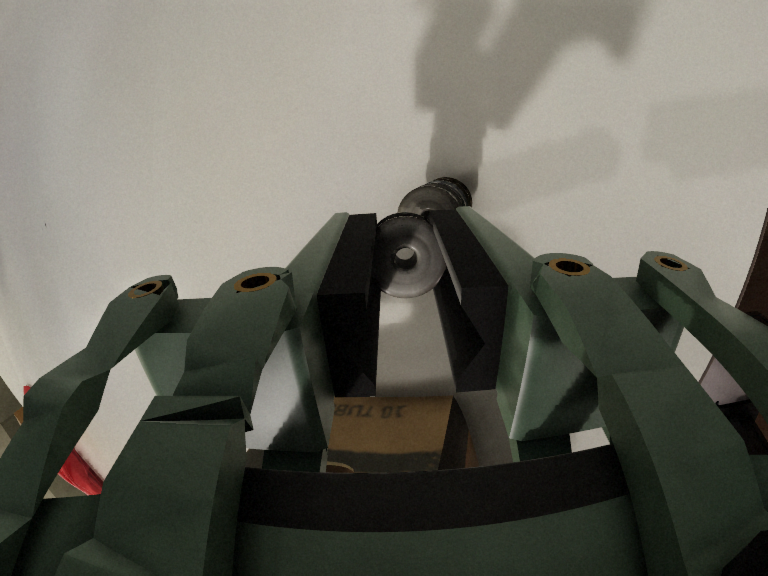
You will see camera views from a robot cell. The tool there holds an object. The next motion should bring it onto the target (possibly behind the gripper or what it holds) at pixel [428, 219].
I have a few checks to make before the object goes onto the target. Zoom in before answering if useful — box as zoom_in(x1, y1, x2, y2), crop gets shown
zoom_in(330, 120, 510, 300)
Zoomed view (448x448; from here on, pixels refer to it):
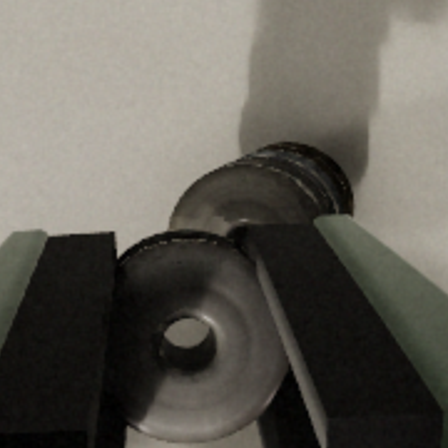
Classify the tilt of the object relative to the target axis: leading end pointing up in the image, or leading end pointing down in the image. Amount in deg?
down, 5°
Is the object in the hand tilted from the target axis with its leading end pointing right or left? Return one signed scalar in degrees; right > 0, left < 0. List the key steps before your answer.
Leading end at x=185, y=322
10 mm back along its center line: x=188, y=342
If it were straight, that would be at x=162, y=347
The difference has a component of 24.8 px right
At about 9.19 px/mm, that's 24.8 / 9.19 = 2.7 mm
Its tail end leans asin(2.7 / 10) = 16° that way, so its leading end points left
Final answer: -16
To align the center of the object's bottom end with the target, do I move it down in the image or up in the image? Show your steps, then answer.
Leading end at x=185, y=322, target at x=245, y=247
Gap along the axis ≈ 18.4 mm
Pushed straight on, it lands at x=218, y=286
Its miss has a component of 41.3 px down in the image
Scale that way ≈ 7.26 px/mm
Offset = 41.3 / 7.26 = 5.7 mm
Final answer: up
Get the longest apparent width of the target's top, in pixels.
166 px
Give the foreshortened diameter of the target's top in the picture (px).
157 px
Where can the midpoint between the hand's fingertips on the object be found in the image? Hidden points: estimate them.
x=186, y=323
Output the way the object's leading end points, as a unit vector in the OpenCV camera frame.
[0.03, -0.31, 0.95]
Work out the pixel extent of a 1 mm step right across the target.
7.4
